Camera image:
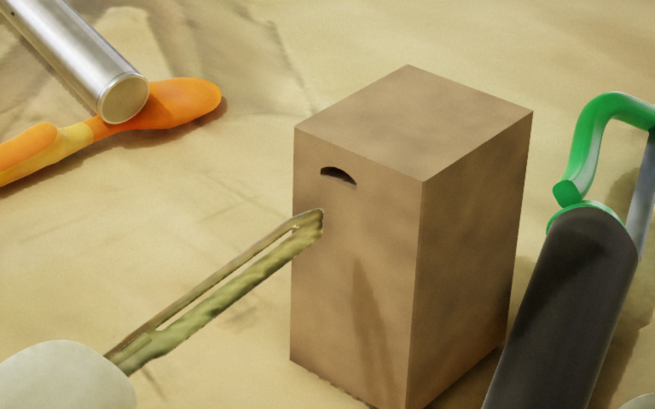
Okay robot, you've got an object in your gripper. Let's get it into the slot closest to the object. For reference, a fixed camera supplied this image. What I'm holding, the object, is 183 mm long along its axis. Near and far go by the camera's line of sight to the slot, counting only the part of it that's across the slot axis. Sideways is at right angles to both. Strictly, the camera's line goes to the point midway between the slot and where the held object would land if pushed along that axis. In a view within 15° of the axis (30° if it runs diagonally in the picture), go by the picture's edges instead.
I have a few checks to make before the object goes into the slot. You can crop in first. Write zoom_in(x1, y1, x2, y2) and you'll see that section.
zoom_in(210, 100, 400, 290)
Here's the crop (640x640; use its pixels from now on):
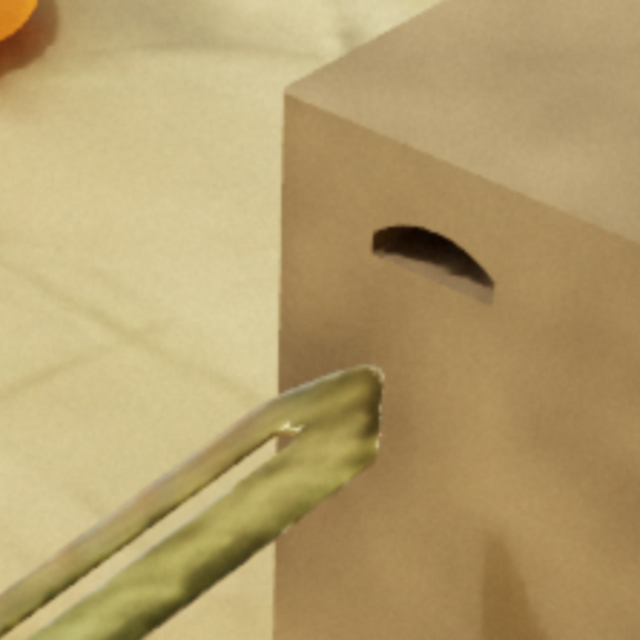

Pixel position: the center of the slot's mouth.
(433, 256)

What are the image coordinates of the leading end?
(377, 370)

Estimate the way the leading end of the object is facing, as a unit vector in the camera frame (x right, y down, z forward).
[0.59, -0.47, 0.65]

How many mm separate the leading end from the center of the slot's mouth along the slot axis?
8.3 mm

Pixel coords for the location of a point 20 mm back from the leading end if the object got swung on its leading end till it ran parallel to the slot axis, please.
(178, 493)

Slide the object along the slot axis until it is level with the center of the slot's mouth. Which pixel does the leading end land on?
(454, 321)

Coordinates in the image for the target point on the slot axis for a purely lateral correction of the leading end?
(354, 303)

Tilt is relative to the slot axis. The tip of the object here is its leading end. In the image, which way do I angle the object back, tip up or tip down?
Tip down

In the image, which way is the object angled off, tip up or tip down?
Tip up

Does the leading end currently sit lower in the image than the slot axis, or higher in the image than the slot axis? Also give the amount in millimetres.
4.6 mm lower

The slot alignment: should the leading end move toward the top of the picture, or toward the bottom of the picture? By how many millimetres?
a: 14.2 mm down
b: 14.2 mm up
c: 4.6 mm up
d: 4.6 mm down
c
